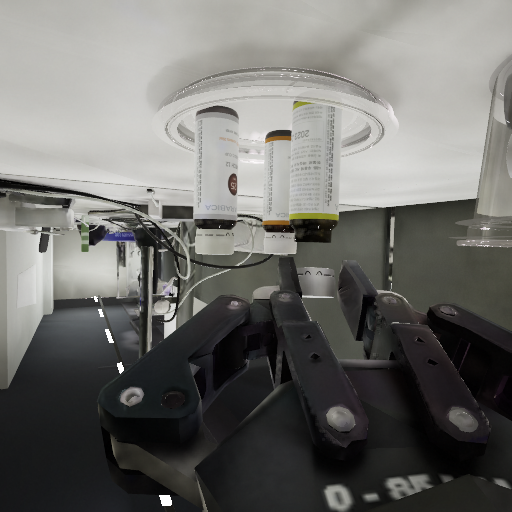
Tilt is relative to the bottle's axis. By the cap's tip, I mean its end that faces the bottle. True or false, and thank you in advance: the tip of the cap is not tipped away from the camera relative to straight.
False

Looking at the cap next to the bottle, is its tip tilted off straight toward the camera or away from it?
Its tip is tilted off away from the camera.

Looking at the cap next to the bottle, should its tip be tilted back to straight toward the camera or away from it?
Its tip should be tilted back toward the camera.
